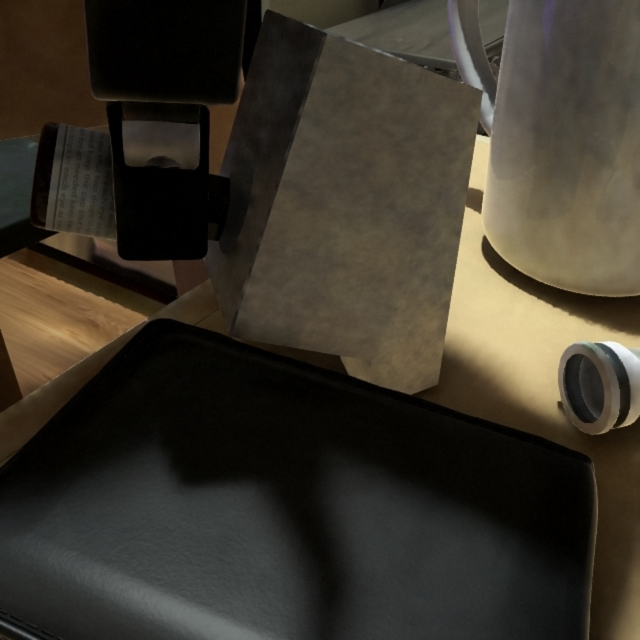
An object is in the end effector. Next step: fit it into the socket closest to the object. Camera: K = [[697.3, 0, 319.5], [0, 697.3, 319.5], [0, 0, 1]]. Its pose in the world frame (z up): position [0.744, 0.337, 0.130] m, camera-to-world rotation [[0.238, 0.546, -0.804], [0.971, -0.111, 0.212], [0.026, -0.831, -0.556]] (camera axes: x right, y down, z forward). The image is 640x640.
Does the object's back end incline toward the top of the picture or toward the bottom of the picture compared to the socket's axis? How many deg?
down, 2.9°

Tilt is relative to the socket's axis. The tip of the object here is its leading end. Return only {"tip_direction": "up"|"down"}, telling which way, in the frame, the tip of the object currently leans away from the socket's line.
{"tip_direction": "up"}

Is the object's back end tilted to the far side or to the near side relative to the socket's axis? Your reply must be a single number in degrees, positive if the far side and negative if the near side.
+1.5

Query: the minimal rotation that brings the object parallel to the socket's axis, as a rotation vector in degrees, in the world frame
[-3, 0, 0]

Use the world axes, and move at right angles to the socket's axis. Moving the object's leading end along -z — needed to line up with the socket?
no

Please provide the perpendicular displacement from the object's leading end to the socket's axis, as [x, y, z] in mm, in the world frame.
[0.7, 1.1, 3.0]

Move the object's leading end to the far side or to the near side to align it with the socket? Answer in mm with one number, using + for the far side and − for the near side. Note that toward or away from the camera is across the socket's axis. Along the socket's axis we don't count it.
-1.8
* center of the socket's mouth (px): (235, 201)
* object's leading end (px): (222, 208)
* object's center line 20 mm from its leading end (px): (147, 194)
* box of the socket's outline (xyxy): [218, 148, 253, 253]
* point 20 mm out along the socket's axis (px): (161, 182)
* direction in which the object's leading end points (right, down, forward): [0.93, 0.13, 0.35]
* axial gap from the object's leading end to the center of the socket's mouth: 2.5 mm
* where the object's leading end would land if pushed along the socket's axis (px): (231, 211)
